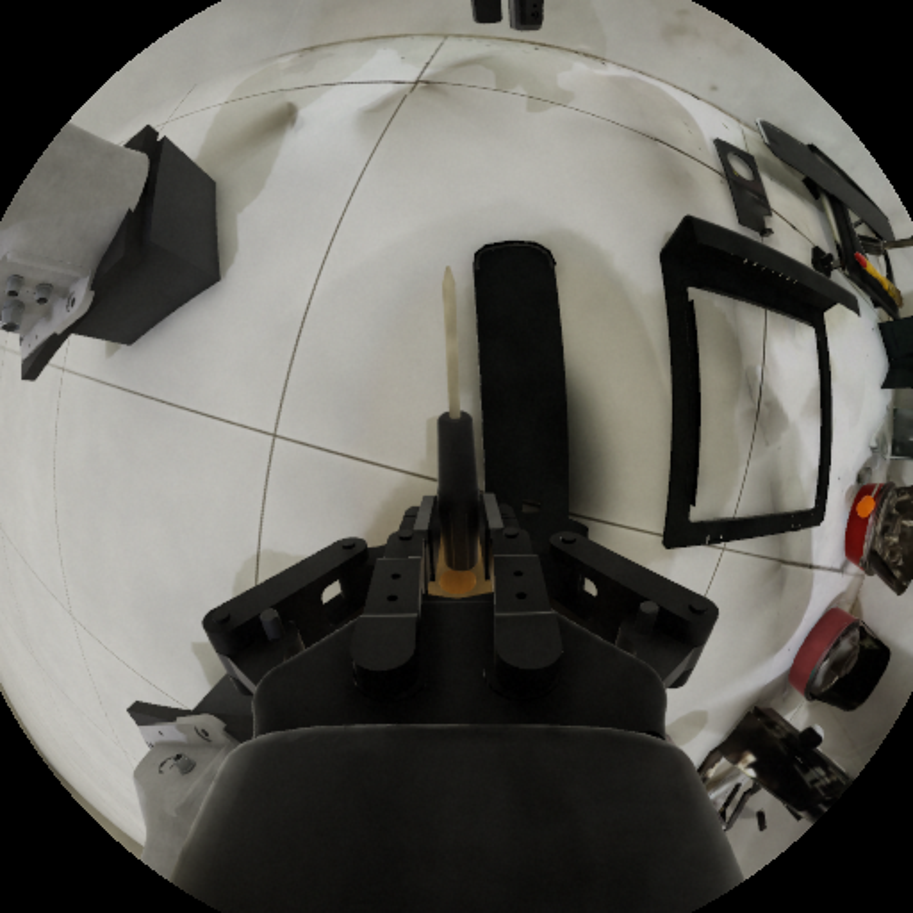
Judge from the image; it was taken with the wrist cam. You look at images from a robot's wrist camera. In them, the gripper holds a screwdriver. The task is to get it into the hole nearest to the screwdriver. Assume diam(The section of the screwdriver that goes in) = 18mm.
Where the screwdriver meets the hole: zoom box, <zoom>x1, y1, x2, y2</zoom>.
<zoom>370, 420, 580, 630</zoom>
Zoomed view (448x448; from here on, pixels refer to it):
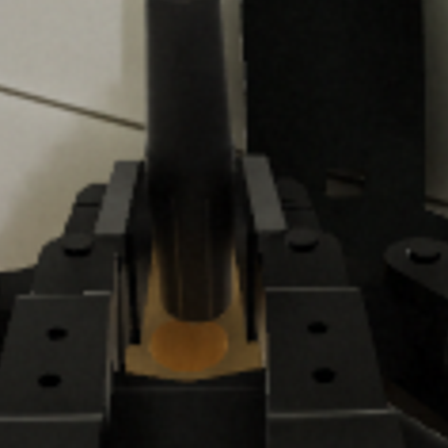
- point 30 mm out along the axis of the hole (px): [183, 246]
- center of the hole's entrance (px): [188, 343]

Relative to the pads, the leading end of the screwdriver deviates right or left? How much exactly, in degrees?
0°
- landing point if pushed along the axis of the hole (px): [197, 324]
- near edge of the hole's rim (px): [190, 372]
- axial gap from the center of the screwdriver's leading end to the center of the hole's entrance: 8 mm

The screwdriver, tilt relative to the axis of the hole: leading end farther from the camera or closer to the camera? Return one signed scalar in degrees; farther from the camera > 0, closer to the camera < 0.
8

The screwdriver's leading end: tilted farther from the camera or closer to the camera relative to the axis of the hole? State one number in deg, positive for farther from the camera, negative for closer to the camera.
8
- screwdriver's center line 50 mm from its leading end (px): [188, 137]
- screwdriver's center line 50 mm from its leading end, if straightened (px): [188, 118]
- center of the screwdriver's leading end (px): [196, 301]

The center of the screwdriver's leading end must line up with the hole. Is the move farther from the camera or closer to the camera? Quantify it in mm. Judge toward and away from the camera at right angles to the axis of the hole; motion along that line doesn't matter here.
closer, 6 mm

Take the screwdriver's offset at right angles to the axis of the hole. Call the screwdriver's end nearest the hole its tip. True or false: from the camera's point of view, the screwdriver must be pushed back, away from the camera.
False

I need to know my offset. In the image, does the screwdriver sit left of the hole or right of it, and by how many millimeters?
Right of it, 2 mm

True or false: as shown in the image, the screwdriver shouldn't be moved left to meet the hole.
False
